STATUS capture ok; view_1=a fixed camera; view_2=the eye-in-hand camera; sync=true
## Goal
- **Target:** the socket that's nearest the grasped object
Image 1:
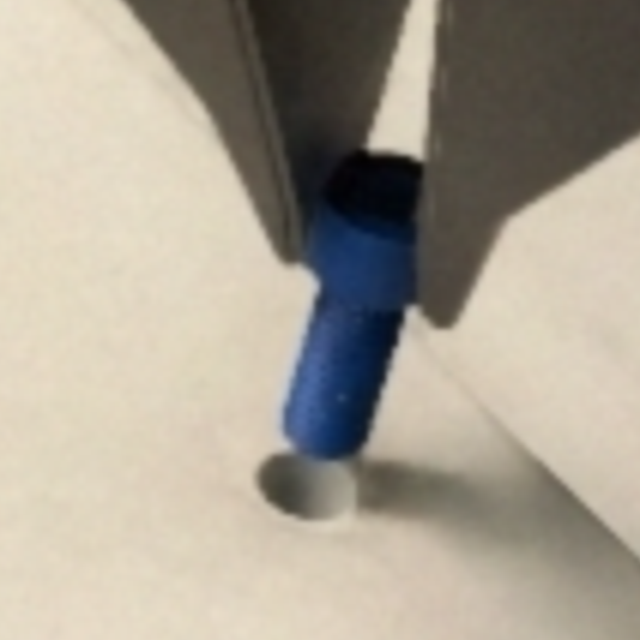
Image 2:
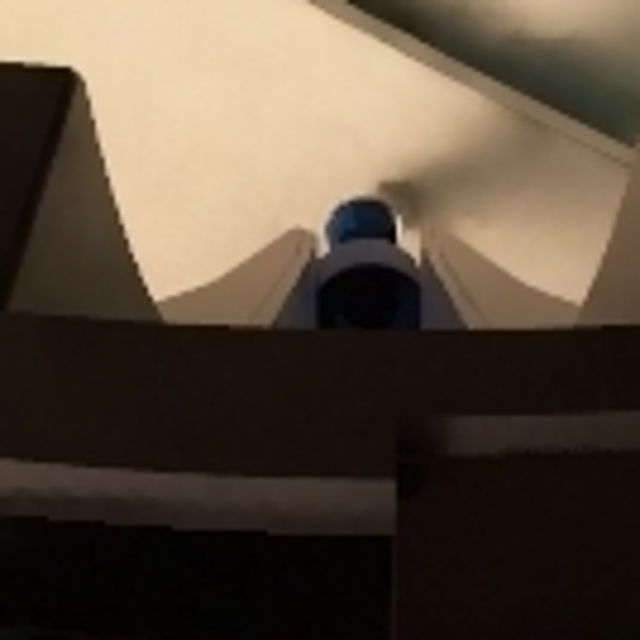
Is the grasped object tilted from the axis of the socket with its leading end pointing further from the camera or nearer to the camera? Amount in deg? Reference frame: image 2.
Nearer, 1°

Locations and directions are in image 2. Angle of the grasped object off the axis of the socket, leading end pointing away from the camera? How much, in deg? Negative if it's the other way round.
-1

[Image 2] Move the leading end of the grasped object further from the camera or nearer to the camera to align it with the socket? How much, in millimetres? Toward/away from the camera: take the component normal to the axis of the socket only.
Further, 2 mm

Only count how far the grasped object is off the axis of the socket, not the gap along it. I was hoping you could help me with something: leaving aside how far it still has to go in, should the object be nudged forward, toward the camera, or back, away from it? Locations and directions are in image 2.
back
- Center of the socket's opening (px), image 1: (306, 484)
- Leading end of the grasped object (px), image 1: (324, 430)
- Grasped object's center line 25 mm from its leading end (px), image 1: (386, 220)
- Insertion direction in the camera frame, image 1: [-0.18, 0.74, 0.65]
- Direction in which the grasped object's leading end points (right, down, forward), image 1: [-0.17, 0.74, 0.66]
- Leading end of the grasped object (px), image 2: (362, 228)
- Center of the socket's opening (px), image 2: (363, 231)
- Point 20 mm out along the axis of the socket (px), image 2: (370, 288)
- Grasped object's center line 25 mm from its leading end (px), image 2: (369, 307)
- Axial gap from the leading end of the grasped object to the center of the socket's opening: 5 mm
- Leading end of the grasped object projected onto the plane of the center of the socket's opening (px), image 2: (360, 215)
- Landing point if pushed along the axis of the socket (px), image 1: (312, 470)
